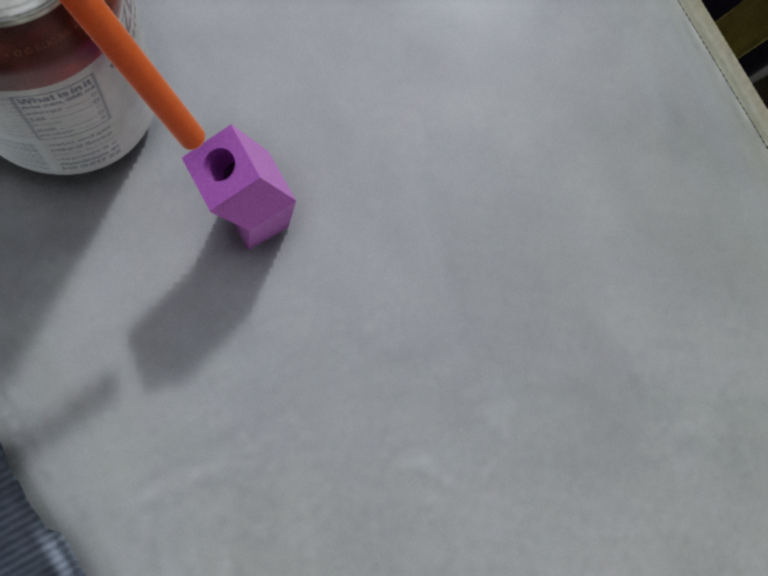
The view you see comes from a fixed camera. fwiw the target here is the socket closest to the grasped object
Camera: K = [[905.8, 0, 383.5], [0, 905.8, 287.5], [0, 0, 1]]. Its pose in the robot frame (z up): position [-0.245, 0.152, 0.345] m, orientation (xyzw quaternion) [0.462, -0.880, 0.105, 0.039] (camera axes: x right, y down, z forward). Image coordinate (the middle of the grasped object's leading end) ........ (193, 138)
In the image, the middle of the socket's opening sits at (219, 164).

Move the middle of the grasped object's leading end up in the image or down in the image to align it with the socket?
Down
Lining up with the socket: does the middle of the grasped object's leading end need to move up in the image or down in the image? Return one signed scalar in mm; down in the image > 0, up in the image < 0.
+3.1
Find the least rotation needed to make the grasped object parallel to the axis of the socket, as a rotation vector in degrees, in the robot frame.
[-8, -9, 5]
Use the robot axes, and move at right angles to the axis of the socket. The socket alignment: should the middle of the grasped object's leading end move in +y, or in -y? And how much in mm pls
1.7 mm +y
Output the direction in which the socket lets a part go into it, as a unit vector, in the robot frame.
[-0.22, -0.34, -0.91]
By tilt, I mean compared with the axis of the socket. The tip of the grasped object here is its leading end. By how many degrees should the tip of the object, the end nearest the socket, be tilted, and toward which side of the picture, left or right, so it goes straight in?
2° to the right
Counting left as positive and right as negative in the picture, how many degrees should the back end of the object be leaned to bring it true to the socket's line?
2°
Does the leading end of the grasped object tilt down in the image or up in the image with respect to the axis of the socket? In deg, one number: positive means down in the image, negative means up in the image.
+13
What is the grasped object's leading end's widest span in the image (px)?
27
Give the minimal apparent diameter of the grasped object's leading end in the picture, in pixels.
22
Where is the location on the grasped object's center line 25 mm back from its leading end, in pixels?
(155, 91)
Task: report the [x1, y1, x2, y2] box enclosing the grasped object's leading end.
[180, 126, 205, 150]
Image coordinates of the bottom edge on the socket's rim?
(218, 181)
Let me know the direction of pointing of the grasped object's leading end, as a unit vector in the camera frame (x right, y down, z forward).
[0.21, 0.35, 0.91]
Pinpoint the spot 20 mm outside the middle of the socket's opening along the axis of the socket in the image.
(190, 146)
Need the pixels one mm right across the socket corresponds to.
3.0
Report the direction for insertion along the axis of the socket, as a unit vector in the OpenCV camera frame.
[0.25, 0.13, 0.96]
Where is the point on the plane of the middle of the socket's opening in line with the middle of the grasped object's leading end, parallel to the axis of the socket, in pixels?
(219, 155)
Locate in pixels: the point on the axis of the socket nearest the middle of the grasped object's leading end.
(193, 148)
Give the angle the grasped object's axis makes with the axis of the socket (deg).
13
